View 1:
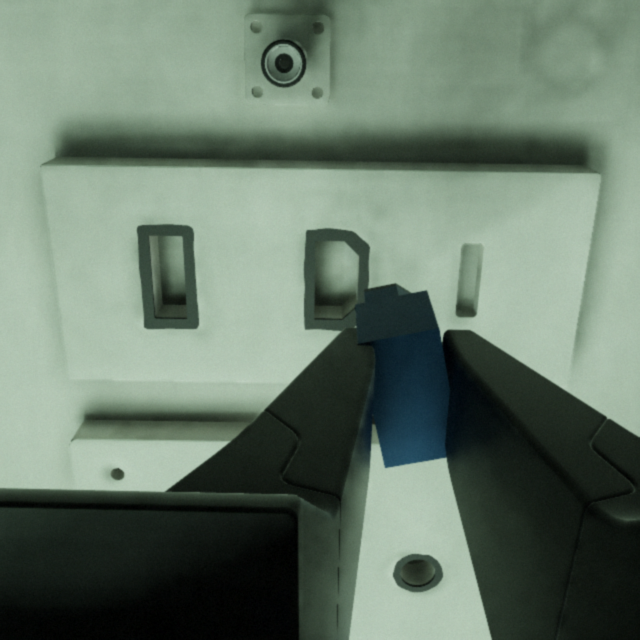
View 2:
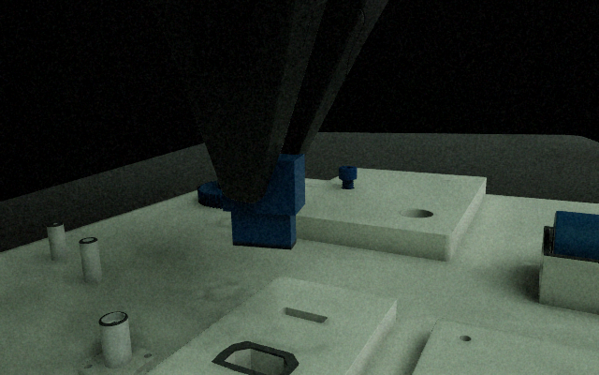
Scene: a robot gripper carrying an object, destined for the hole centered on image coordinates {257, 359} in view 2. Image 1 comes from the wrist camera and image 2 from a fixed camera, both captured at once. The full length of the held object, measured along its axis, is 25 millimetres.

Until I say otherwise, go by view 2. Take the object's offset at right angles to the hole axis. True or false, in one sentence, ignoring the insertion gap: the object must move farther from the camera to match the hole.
False, it must not move farther from the camera.
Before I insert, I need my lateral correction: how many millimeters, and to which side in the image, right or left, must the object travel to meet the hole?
3.8 mm, left
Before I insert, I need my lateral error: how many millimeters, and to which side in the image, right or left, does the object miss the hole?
3.8 mm, right
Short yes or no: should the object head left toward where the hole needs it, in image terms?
Yes
